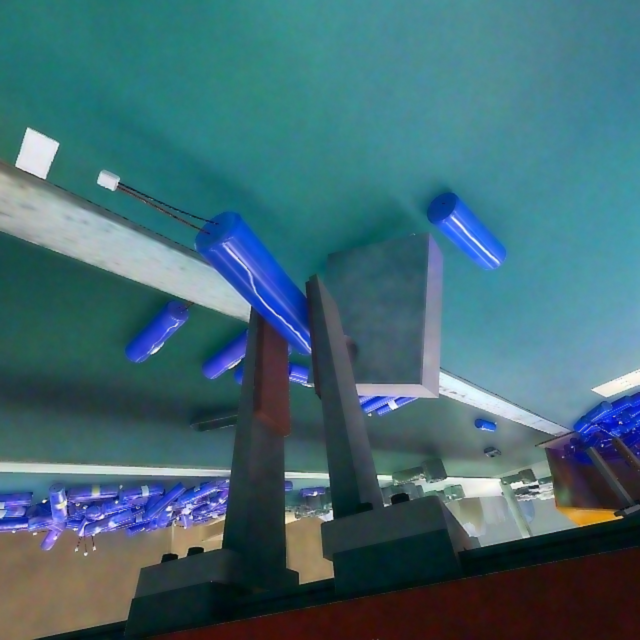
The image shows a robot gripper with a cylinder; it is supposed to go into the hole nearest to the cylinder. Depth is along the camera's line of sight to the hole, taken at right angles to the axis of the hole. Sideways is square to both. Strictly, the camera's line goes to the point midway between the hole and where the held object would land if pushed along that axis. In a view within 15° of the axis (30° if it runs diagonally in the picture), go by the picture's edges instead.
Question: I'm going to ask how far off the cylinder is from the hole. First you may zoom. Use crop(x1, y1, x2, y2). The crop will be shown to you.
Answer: crop(220, 240, 430, 450)
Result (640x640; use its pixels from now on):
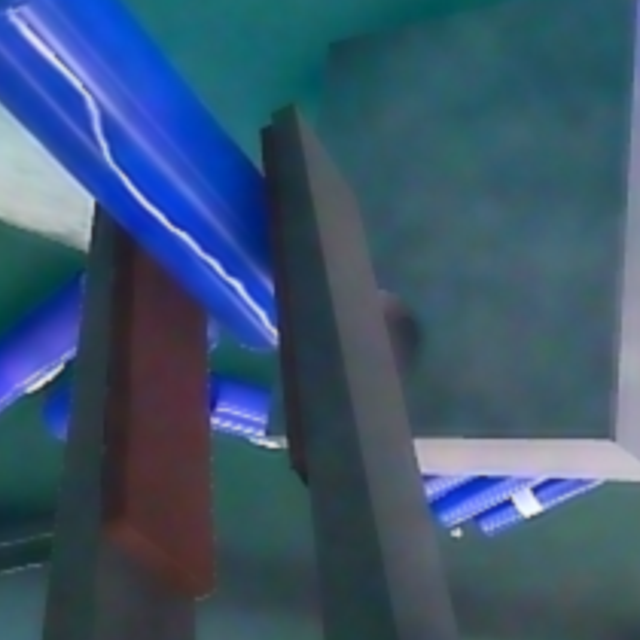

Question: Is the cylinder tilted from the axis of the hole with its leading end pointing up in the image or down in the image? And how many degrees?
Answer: Down, 11°

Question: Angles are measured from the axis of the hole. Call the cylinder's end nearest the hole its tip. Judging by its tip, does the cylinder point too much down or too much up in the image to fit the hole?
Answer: down

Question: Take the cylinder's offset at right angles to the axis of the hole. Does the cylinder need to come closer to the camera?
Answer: No.

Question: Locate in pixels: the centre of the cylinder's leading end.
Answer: [283, 300]

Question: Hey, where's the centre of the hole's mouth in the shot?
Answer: [366, 346]

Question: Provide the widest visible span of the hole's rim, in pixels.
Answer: 119 px

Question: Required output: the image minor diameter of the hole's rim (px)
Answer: 96 px

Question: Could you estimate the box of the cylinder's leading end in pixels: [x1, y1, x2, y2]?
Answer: [230, 249, 339, 354]

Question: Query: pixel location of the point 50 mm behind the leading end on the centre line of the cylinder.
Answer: [79, 74]

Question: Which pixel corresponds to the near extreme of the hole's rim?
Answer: [409, 373]

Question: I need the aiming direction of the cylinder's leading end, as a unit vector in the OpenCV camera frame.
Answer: [0.46, 0.56, 0.69]

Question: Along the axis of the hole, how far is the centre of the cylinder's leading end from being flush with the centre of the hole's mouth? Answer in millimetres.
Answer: 27 mm

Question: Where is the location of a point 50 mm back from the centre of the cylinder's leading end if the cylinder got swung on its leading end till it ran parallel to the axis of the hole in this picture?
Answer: [37, 148]

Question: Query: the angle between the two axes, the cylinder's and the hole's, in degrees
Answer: 12°
